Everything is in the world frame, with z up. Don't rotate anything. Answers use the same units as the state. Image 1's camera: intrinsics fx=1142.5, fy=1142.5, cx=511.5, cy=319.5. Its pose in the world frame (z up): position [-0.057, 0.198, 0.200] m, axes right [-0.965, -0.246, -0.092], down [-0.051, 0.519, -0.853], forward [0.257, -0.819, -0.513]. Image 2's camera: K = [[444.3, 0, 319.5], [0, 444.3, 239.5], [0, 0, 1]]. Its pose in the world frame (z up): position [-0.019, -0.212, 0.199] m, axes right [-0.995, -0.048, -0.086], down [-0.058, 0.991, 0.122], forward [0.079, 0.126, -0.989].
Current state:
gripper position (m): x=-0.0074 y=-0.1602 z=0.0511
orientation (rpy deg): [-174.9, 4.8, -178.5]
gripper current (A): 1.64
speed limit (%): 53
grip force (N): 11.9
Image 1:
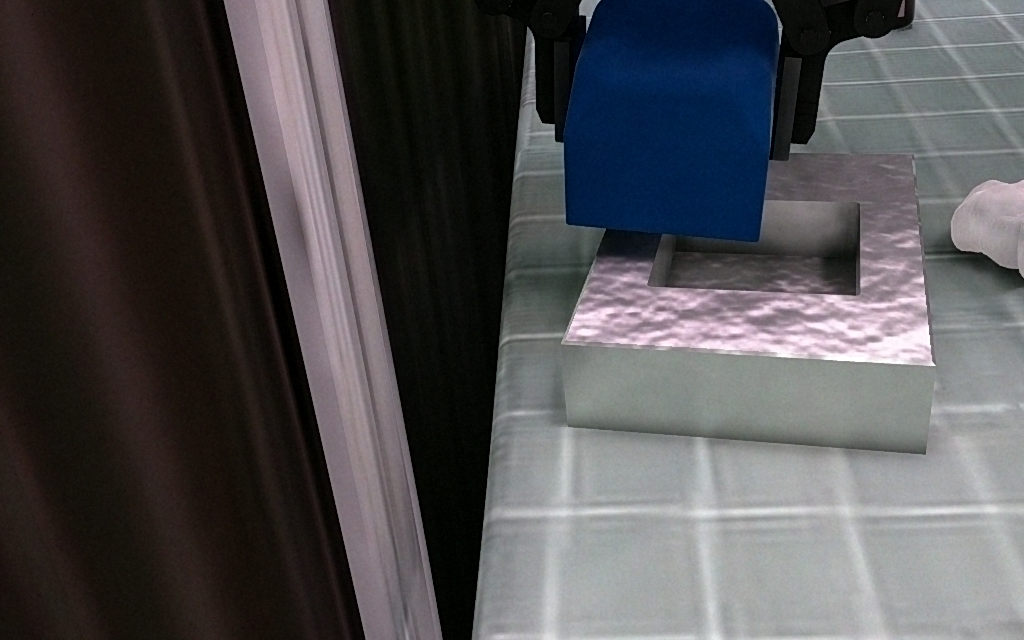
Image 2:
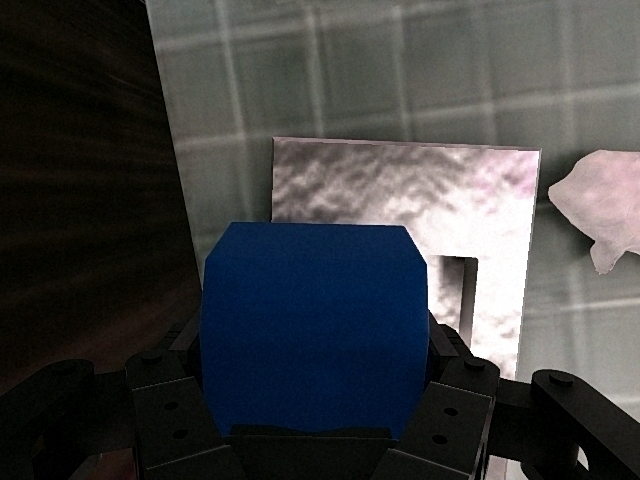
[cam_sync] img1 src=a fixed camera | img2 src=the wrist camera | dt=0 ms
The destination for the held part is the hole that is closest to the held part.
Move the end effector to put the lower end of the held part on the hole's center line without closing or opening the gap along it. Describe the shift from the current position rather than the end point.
x=-0.0307 y=0.0142 z=0.0000

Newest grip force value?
11.9 N

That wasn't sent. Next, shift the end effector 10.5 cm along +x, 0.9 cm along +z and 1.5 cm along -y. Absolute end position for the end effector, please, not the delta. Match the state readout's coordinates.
x=0.0976 y=-0.1752 z=0.0601
